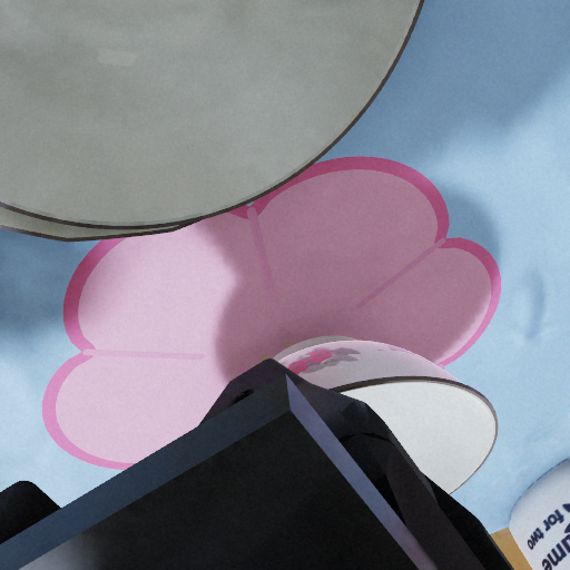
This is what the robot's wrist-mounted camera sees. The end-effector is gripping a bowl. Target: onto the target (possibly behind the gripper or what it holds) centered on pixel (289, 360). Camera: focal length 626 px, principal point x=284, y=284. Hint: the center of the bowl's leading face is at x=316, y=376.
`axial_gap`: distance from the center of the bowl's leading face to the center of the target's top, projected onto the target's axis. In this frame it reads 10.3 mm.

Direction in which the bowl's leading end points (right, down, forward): [-0.22, -0.69, 0.69]
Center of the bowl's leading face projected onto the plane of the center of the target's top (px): x=305, y=354
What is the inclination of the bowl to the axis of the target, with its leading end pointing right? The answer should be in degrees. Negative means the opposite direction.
6
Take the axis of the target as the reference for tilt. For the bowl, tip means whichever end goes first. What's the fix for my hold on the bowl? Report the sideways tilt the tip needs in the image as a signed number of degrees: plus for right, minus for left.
-6°
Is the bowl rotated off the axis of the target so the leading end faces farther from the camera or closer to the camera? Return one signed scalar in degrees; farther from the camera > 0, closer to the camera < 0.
-2
